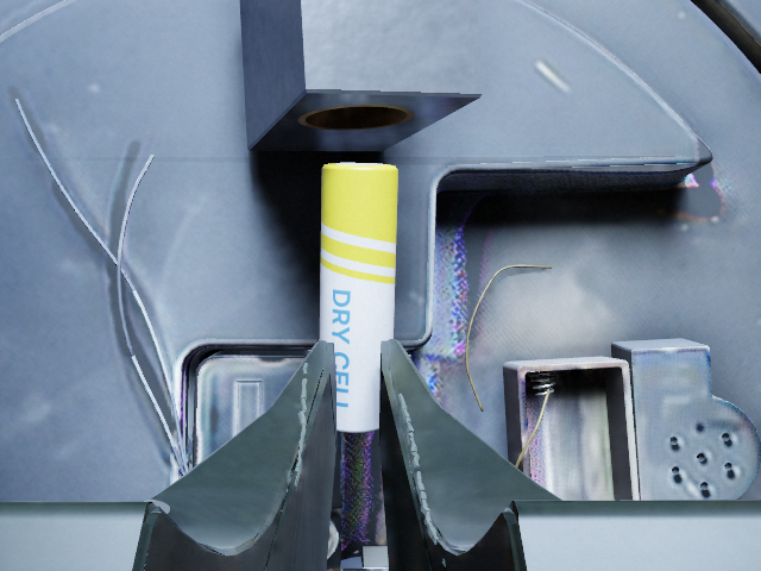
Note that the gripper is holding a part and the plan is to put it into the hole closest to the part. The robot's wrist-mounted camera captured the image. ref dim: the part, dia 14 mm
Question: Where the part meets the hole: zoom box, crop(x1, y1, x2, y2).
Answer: crop(110, 0, 580, 470)
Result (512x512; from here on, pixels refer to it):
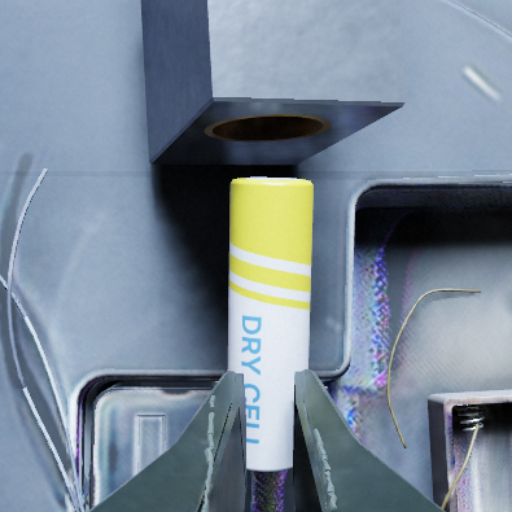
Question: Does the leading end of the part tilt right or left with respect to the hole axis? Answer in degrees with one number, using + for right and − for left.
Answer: +4
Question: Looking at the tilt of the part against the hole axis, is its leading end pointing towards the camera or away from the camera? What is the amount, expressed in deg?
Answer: Towards, 11 degrees
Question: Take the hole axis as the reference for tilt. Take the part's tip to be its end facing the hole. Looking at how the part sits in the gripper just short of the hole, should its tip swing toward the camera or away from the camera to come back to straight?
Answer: Its tip should swing 11° away from the camera.
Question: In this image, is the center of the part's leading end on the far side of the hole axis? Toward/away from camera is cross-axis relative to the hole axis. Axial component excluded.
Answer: No
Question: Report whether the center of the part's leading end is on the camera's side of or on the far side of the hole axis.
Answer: Camera's side
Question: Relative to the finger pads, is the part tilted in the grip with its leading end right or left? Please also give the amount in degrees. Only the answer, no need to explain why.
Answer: Right, 1 degree
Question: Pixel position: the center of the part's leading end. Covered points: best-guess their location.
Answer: [272, 178]
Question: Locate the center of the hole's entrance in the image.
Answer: [268, 128]
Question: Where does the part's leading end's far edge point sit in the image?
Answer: [272, 177]
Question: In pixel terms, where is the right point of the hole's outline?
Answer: [323, 126]
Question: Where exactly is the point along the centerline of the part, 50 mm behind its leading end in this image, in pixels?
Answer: [266, 463]
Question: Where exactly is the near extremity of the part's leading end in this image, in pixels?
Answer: [271, 179]
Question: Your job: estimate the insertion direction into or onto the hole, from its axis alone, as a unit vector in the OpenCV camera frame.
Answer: [-0.05, -1.00, 0.02]
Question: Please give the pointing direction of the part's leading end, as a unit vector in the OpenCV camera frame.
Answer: [0.03, -0.99, -0.17]
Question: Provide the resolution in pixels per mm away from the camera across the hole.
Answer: 1.2
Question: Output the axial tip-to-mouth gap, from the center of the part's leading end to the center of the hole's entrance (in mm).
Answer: 10.1 mm
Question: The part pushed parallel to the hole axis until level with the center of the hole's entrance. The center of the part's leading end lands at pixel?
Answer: [268, 118]
